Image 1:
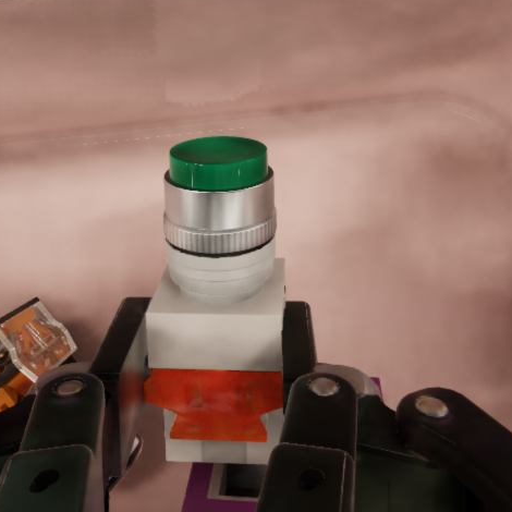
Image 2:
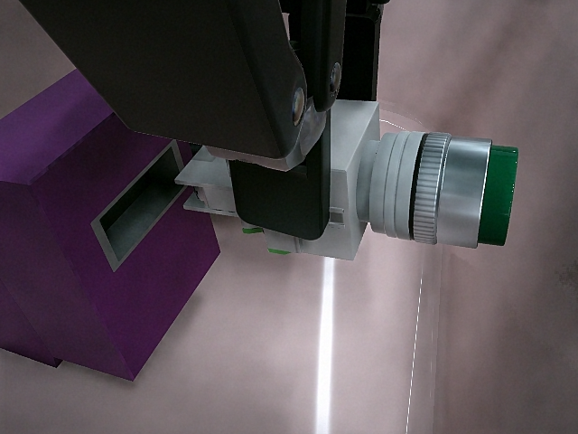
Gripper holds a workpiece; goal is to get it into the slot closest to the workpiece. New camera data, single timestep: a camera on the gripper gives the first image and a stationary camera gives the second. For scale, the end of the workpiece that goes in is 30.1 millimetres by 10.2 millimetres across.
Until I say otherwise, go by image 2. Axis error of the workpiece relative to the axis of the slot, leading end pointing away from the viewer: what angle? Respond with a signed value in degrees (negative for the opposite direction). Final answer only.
-1
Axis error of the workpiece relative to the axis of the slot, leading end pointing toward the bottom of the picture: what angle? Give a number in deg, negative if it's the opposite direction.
0
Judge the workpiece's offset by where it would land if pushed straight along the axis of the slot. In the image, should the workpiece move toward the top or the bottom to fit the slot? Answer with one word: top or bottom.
bottom
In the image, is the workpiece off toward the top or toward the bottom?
Top
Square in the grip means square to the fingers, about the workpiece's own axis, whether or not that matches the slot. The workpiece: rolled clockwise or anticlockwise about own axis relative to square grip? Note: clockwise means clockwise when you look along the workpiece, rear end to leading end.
clockwise
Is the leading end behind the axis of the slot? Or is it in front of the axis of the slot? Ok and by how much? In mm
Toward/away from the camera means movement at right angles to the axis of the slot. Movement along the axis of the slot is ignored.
behind, 9 mm
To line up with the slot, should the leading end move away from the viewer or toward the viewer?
toward
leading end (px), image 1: [226, 448]
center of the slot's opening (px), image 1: [285, 476]
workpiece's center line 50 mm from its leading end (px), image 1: [221, 273]
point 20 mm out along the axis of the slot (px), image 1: [286, 412]
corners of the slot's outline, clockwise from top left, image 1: [225, 451], [347, 459], [351, 503], [218, 495]
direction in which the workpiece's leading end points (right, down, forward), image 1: [0.01, 0.98, 0.20]
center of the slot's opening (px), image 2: [146, 201]
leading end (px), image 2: [204, 163]
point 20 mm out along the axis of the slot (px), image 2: [208, 210]
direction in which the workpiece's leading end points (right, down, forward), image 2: [-0.93, -0.13, 0.35]
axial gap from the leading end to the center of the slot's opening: 11 mm
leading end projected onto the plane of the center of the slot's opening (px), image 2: [171, 159]
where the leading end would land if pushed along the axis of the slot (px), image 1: [227, 484]
